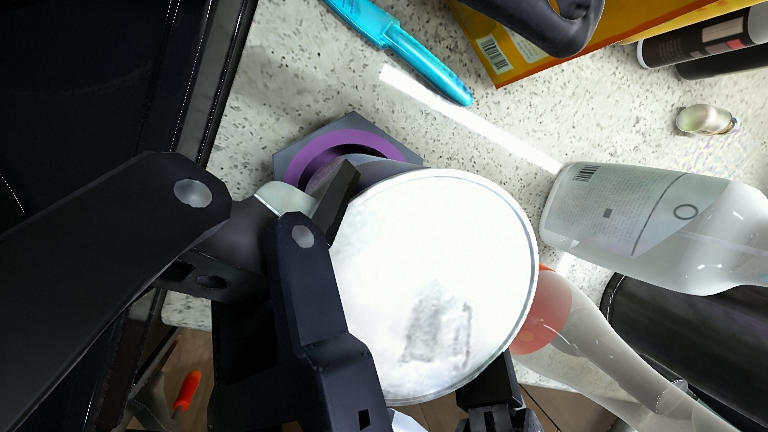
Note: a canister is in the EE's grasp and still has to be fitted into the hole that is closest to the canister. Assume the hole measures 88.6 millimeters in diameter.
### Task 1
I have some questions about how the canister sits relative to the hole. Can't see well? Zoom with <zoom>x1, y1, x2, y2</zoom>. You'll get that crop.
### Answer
<zoom>160, 60, 460, 360</zoom>
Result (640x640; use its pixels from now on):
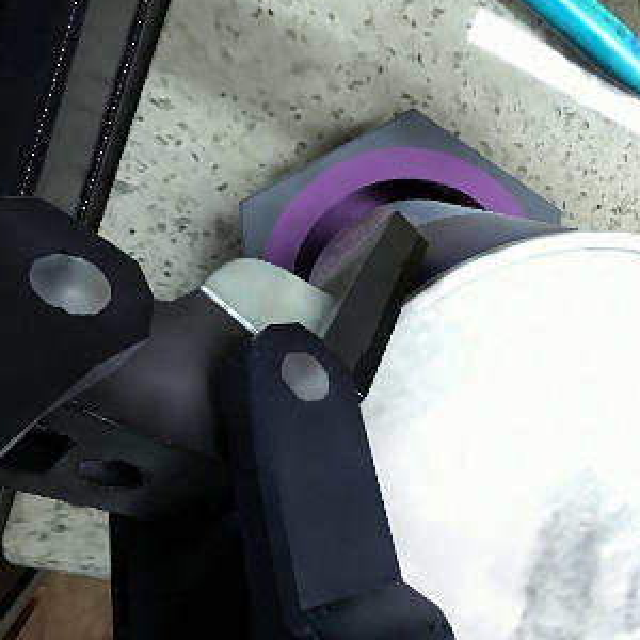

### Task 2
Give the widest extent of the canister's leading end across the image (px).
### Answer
224

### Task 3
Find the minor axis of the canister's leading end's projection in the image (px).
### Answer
215

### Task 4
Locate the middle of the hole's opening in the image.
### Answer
[411, 298]

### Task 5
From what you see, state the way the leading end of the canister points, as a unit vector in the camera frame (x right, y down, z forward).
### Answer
[-0.26, -0.25, 0.93]

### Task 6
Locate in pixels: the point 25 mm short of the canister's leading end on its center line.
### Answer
[432, 330]

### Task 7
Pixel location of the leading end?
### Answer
[420, 314]

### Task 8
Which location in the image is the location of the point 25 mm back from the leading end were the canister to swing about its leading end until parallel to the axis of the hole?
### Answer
[432, 330]

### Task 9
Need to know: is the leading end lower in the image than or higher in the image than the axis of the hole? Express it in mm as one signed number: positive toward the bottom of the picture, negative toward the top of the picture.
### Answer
4.9

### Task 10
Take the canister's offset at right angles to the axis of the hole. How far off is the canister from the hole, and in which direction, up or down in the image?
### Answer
4.9 mm down

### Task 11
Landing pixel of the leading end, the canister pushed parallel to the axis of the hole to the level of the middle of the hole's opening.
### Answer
[417, 310]
